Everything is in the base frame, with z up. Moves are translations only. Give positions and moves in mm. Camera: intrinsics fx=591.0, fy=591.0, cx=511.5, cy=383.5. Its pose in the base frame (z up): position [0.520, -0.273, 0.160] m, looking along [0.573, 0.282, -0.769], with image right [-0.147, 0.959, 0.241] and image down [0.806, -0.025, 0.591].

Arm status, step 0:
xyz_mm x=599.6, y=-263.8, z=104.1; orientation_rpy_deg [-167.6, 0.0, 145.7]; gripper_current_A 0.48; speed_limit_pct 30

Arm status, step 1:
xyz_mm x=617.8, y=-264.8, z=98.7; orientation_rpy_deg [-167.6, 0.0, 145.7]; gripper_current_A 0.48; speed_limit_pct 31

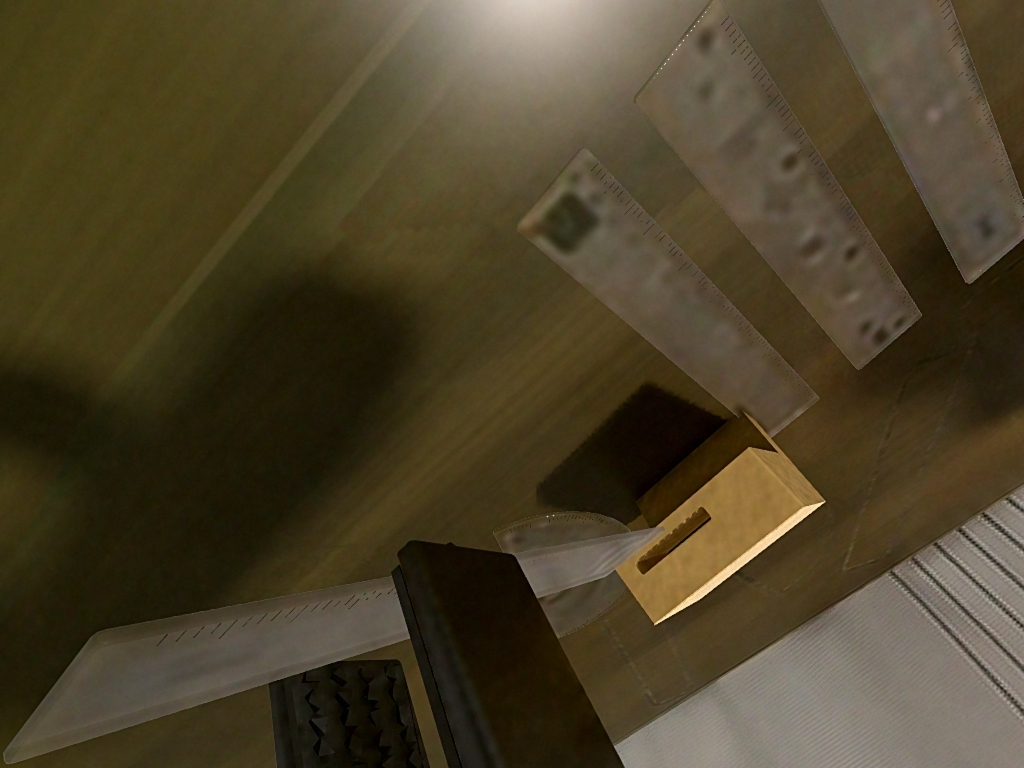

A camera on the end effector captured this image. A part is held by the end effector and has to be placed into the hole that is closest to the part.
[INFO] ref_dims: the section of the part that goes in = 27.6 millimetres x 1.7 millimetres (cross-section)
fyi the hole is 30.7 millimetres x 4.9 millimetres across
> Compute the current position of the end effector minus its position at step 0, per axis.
x=18.2, y=-1.0, z=-5.4

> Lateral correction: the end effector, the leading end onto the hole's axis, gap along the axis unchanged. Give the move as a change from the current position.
x=-8.0, y=7.3, z=3.8
